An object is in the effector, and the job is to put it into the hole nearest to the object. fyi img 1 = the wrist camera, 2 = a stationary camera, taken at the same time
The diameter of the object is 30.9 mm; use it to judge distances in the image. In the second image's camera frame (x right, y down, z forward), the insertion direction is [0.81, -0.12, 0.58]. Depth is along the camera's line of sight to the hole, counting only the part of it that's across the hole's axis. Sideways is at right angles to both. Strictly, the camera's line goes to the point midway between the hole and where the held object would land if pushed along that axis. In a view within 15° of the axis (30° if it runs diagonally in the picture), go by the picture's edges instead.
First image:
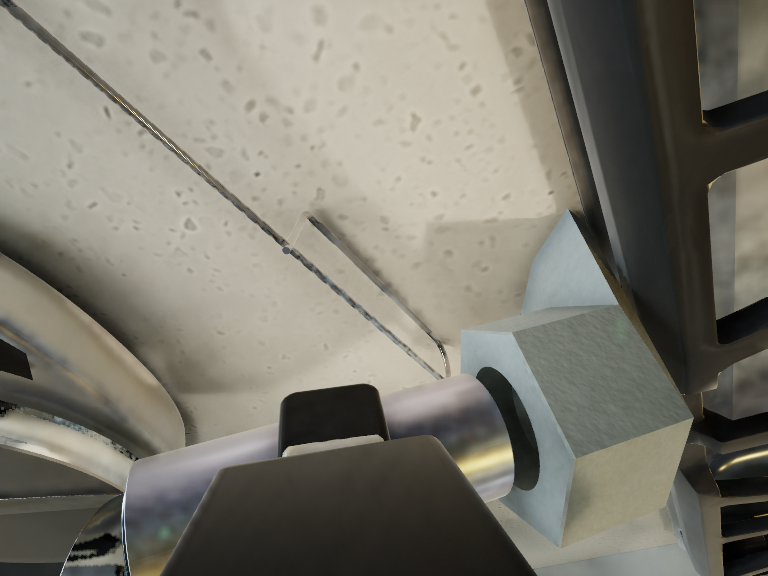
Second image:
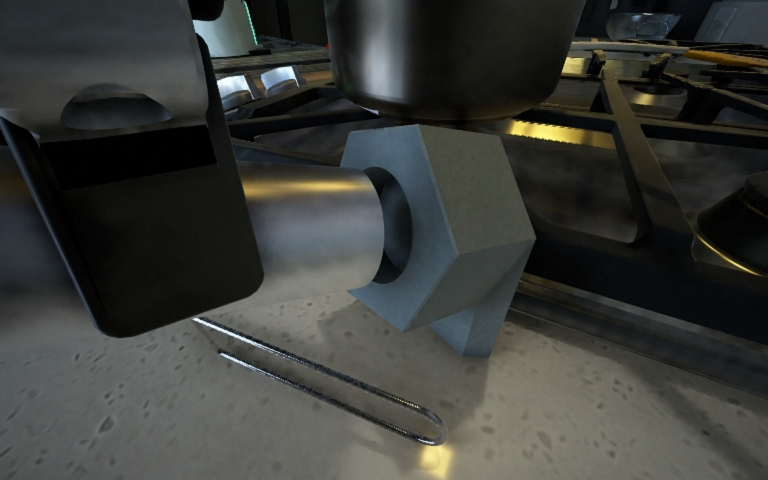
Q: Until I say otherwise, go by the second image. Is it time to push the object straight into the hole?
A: Not yet. Swing the object's rear end 2.4° toward the bottom of the picture, pivoting on its leading end. Then slide it straight in.
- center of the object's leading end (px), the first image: (480, 433)
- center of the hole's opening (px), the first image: (503, 426)
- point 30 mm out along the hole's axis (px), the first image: (394, 461)
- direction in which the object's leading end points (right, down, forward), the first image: [0.94, -0.18, 0.29]
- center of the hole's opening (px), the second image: (373, 226)
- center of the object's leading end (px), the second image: (351, 228)
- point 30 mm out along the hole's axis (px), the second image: (259, 238)
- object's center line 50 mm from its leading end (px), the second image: (90, 244)
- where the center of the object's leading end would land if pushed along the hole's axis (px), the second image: (373, 226)
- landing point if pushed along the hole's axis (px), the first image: (503, 425)
